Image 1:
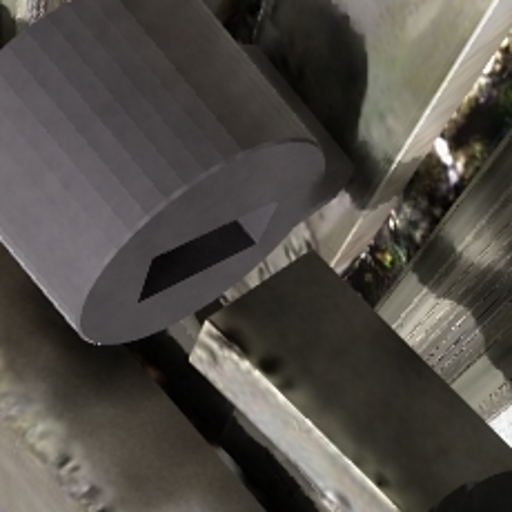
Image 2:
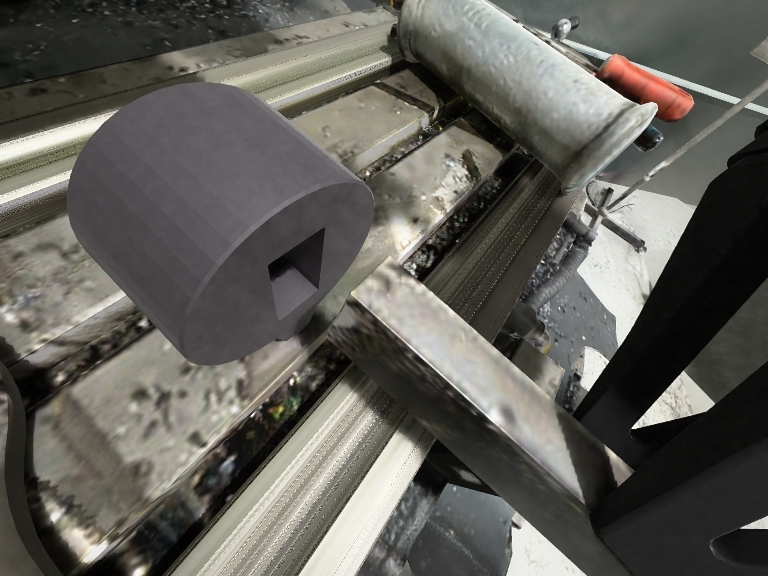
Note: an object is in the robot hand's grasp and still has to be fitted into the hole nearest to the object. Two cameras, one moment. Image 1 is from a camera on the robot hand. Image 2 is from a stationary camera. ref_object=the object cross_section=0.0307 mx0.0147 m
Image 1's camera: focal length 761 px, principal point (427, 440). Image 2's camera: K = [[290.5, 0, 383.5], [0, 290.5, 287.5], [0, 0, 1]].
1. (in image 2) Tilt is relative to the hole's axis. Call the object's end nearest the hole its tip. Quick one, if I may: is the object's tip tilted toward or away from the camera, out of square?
Toward
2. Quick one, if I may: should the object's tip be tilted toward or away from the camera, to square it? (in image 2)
Away
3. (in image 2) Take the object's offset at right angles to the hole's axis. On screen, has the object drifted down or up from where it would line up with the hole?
Up
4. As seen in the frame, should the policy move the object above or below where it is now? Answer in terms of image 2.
Below
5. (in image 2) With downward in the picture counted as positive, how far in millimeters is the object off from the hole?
-5.9 mm
